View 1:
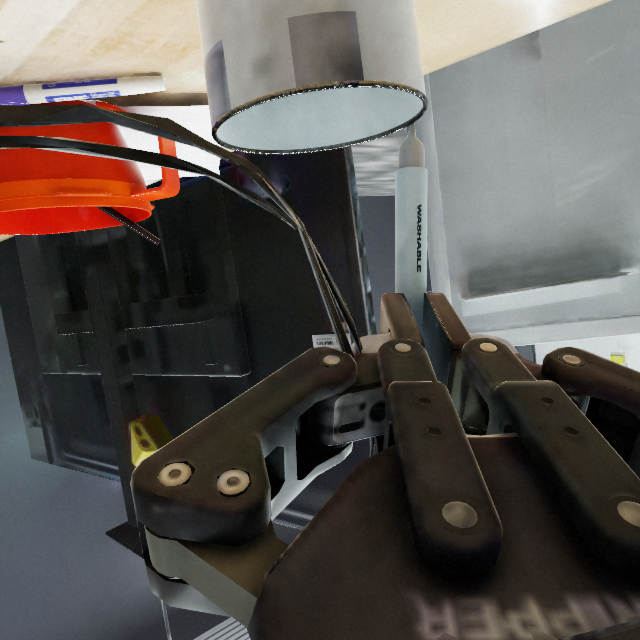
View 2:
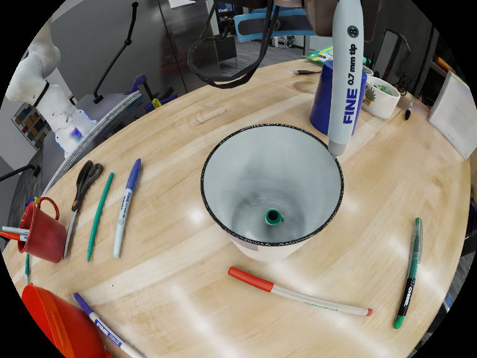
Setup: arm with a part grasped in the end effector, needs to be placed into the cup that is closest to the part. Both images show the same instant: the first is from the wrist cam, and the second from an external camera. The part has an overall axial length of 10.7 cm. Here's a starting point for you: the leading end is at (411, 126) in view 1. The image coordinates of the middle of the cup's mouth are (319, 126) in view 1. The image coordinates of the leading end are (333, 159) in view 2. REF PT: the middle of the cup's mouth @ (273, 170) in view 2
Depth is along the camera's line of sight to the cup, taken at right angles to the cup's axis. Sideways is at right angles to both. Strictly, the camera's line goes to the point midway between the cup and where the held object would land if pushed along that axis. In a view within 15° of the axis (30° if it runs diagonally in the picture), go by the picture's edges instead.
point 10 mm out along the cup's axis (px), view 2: (274, 157)
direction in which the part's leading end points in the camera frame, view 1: [0.00, -1.00, -0.04]
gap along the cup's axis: 5.2 mm
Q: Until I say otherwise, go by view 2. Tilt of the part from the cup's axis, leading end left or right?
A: right
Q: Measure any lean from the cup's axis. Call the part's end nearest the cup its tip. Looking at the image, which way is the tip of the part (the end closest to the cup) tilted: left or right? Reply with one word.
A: right
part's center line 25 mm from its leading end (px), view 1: (410, 201)
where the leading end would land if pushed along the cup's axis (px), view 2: (330, 166)
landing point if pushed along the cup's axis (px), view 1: (409, 109)
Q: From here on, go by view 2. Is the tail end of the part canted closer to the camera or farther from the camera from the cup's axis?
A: farther
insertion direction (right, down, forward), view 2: [0.12, 0.55, 0.83]
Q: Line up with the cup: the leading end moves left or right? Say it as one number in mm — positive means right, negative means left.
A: -27.3
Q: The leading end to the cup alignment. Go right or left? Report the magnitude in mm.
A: 27.3 mm left
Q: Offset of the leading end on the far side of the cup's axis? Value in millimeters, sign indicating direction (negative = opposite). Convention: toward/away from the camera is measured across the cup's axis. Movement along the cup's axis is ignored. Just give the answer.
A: 13.9
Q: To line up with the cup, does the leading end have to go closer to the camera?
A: yes
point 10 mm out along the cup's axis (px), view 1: (323, 156)
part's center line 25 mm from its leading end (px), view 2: (342, 116)
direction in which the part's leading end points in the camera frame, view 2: [0.23, 0.61, 0.76]
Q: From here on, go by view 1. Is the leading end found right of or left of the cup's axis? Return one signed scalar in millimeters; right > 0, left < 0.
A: 30.6
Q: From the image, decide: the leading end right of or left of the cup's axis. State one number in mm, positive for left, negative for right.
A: -30.6
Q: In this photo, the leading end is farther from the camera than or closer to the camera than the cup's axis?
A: closer
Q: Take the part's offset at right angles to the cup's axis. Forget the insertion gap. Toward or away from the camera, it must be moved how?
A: Away from the camera
